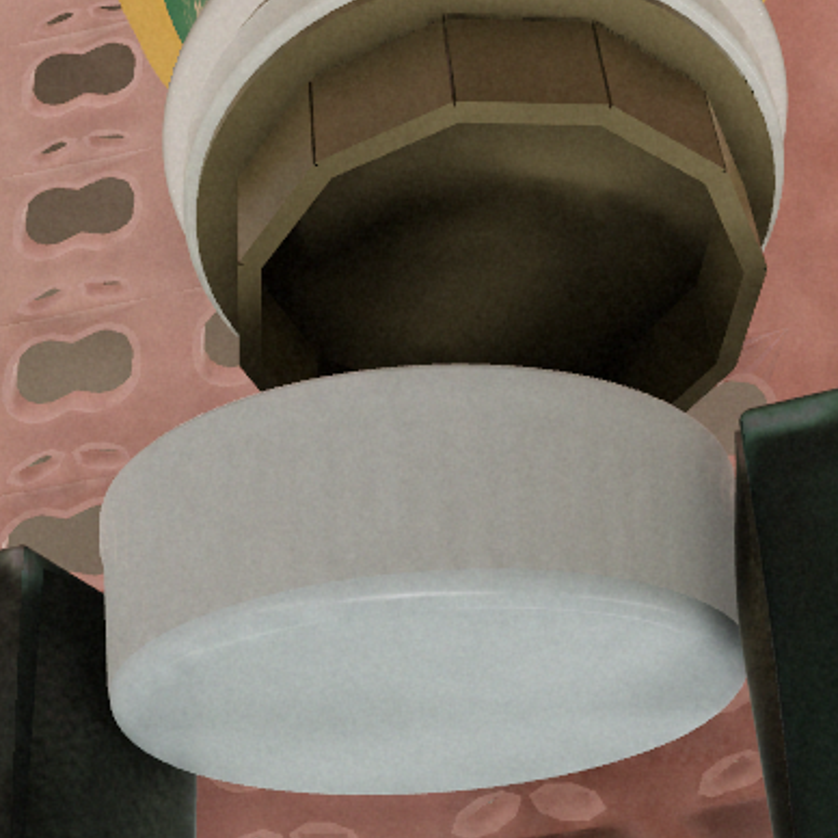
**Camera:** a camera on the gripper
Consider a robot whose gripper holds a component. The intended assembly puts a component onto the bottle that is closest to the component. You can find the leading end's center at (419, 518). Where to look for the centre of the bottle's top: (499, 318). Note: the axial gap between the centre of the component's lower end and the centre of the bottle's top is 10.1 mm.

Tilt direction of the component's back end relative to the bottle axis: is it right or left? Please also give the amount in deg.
Left, 2 degrees

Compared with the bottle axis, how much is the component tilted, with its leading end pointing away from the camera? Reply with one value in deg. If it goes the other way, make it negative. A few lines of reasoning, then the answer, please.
If it were straight, the component would be seen about 51° from end-on
It's seen about 66° from end-on
Its back end leans 66 - 51 = 15° away from the camera, so its leading end points toward the camera
Answer: -15

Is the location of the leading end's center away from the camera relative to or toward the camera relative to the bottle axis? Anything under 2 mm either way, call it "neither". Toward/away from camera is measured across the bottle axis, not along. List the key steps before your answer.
Leading end at (419, 518), bottle at (499, 318)
Gap along the axis ≈ 10.1 mm
Pushed straight on, it lands at (408, 399)
Its miss has a component of 69.7 px away from the camera
Scale that way ≈ 10.95 px/mm
Offset = 69.7 / 10.95 = 6.4 mm
Answer: Away
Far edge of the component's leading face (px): (441, 626)
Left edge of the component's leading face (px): (109, 546)
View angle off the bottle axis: 45 degrees
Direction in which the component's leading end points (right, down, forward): [-0.07, -0.93, 0.37]
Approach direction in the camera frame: [-0.08, -0.81, 0.59]
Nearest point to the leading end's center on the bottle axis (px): (516, 438)
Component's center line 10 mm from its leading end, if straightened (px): (431, 650)
